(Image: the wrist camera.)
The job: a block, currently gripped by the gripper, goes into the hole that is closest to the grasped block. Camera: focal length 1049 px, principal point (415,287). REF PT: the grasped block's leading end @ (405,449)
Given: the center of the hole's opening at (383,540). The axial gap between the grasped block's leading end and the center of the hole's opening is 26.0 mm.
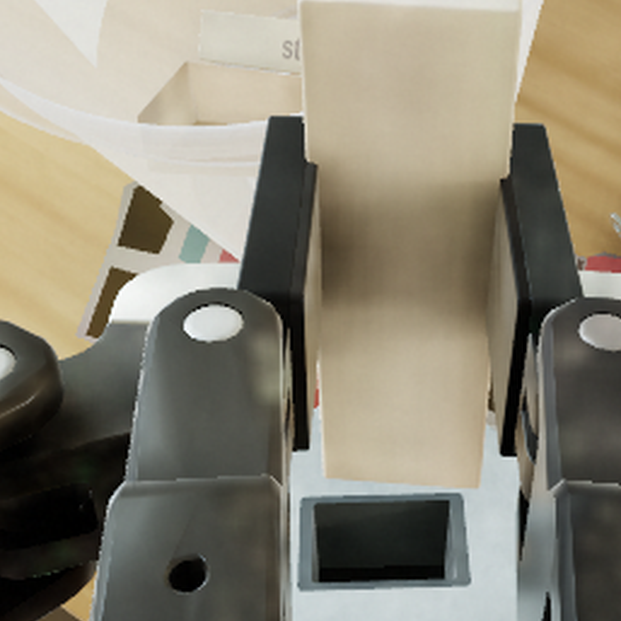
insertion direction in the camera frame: [-0.03, 0.69, 0.72]
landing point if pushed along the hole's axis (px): (402,537)
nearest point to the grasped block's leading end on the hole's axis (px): (384,452)

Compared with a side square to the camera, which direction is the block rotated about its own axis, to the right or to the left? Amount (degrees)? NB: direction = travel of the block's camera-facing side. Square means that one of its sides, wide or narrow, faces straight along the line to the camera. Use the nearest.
left, 3.9 deg

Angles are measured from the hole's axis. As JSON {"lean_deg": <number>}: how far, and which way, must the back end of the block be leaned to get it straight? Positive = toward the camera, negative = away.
{"lean_deg": 7.1}

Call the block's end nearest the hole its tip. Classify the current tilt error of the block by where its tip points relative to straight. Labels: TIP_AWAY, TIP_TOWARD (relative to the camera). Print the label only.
TIP_TOWARD

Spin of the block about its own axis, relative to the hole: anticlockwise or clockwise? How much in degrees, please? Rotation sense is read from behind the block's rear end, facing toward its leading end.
clockwise, 7.2 deg

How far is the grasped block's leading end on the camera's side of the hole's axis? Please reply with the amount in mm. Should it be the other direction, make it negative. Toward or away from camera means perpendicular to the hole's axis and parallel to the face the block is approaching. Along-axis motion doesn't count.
-0.6
